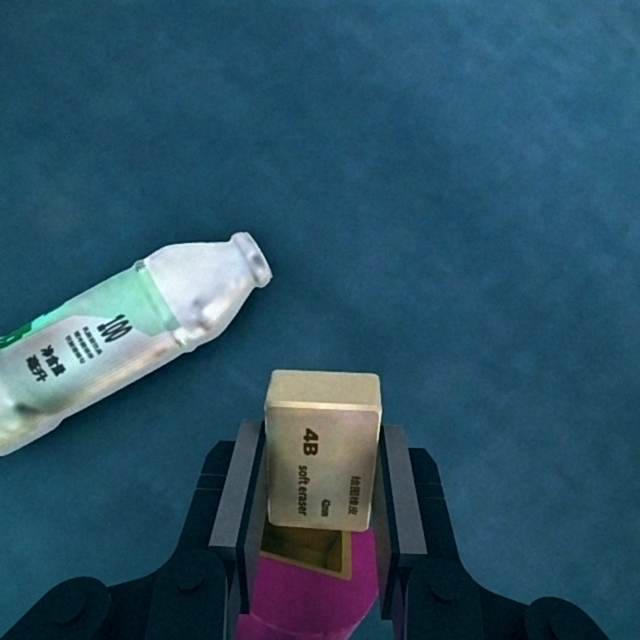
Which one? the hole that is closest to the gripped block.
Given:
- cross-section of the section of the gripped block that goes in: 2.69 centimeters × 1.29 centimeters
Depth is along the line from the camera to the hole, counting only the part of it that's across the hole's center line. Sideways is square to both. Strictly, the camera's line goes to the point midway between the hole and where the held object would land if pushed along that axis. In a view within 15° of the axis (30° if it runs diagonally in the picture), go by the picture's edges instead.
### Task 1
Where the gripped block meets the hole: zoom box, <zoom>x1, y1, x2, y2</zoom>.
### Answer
<zoom>130, 250, 520, 640</zoom>
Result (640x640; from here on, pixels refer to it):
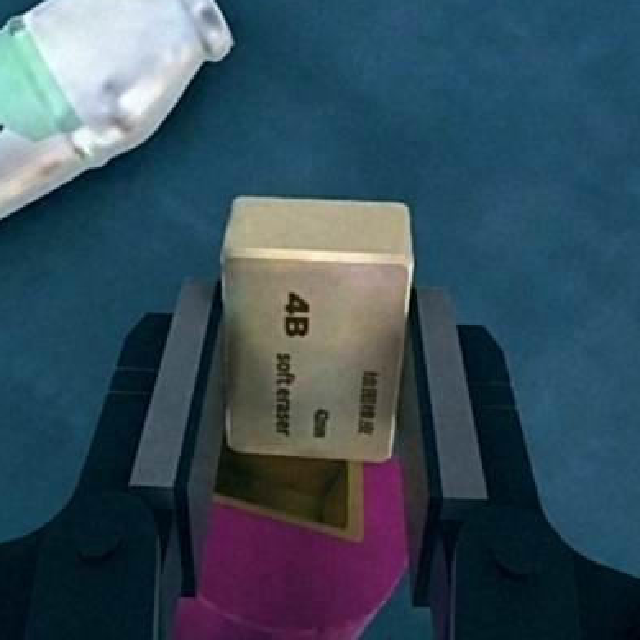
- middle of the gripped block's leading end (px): (311, 429)
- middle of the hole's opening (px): (275, 473)
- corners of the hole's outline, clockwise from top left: (208, 418), (348, 460), (347, 531), (194, 487)
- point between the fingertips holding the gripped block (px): (313, 357)
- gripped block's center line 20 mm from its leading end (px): (312, 344)
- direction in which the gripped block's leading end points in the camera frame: [-0.01, 0.86, 0.51]
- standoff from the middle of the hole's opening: 18.9 mm
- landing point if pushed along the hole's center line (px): (274, 495)
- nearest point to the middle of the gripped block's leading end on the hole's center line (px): (312, 407)
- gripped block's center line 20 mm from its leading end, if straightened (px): (356, 349)

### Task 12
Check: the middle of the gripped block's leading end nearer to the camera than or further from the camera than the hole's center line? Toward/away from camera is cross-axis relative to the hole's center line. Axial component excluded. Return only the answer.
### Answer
nearer

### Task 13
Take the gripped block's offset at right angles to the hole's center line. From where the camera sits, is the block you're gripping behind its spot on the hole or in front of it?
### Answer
In front

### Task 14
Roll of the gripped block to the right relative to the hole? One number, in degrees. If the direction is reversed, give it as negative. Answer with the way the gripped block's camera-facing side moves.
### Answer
-0.3

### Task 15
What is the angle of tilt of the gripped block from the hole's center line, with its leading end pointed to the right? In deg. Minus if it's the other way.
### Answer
18.2

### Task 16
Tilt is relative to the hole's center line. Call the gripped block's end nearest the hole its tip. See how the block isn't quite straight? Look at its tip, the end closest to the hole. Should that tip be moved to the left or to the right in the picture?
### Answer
Left

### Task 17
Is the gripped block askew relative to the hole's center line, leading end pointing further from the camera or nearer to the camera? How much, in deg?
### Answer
9.2° further

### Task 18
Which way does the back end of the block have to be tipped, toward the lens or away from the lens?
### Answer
Away from the lens
